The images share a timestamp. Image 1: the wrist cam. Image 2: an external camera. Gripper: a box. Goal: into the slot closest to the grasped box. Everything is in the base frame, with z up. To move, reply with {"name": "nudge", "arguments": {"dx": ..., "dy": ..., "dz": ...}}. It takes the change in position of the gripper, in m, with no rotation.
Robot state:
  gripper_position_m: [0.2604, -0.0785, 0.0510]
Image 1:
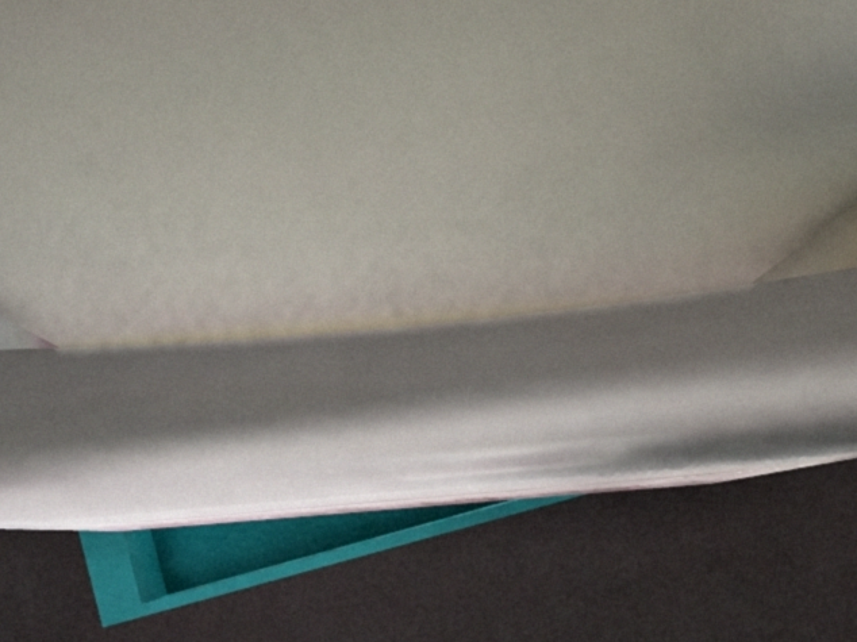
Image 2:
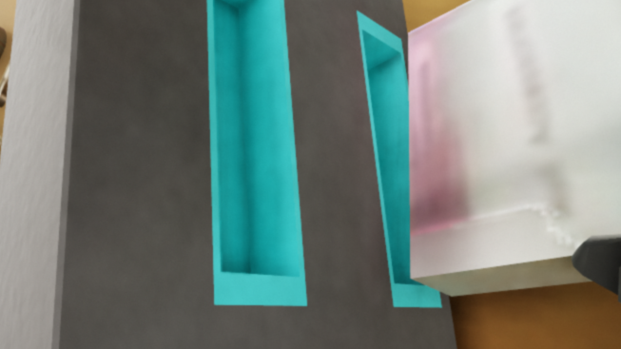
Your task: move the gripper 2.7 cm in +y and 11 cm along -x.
{"name": "nudge", "arguments": {"dx": -0.1100, "dy": 0.0270, "dz": 0.0000}}
